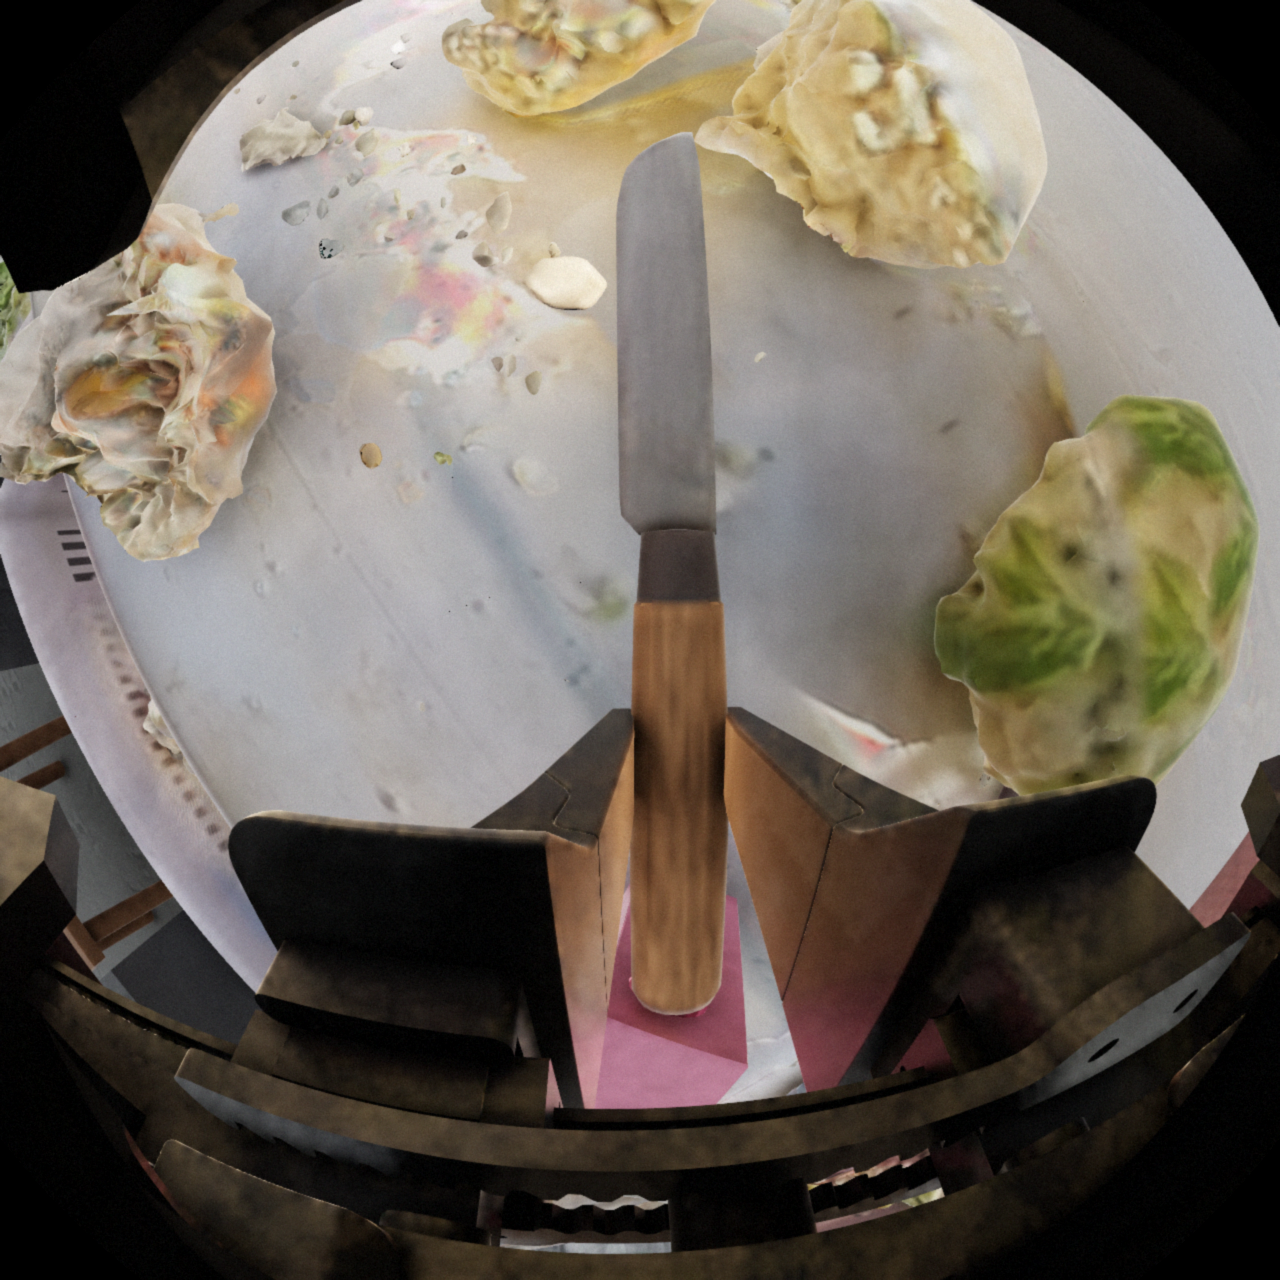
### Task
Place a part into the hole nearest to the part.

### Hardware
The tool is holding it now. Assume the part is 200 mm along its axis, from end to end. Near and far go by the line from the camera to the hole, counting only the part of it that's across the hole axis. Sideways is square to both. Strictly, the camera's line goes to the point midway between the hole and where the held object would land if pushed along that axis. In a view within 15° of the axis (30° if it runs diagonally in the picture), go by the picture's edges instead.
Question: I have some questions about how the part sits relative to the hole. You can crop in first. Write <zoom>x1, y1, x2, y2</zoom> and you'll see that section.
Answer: <zoom>510, 710, 910, 1110</zoom>
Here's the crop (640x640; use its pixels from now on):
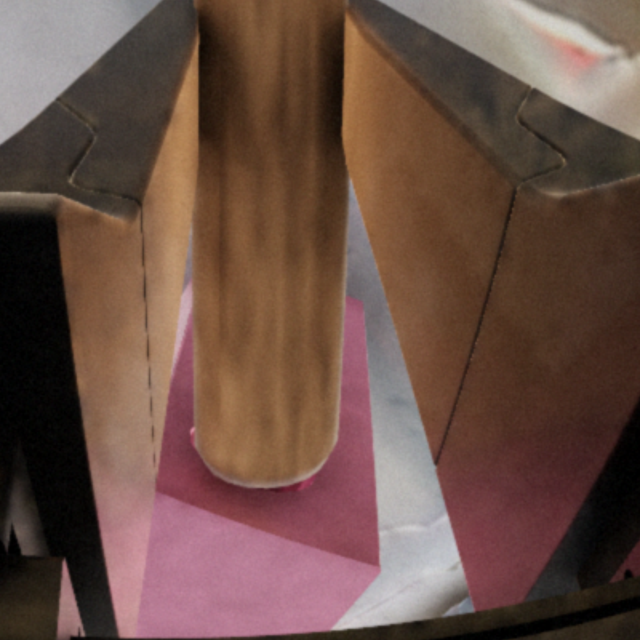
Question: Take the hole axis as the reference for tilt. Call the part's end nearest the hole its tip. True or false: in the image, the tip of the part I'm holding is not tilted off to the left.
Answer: True
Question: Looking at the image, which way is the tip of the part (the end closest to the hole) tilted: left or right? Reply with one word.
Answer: right
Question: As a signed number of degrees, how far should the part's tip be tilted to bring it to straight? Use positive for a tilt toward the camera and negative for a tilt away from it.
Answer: +13°
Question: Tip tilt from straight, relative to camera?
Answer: 13° away from the camera.
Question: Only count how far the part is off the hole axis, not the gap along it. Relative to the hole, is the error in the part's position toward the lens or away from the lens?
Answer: Toward the lens
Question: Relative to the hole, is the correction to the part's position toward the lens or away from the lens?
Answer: Away from the lens
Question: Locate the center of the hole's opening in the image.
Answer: [254, 454]
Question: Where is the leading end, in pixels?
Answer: [265, 462]
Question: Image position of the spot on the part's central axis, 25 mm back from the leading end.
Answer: [267, 341]
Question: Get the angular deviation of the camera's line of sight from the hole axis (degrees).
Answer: 53
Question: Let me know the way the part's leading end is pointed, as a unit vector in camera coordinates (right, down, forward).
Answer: [0.02, 0.99, 0.15]
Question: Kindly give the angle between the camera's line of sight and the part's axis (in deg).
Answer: 44
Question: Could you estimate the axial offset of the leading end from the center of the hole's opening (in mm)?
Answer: 4.7
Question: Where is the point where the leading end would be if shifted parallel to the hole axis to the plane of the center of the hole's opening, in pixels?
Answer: [252, 481]
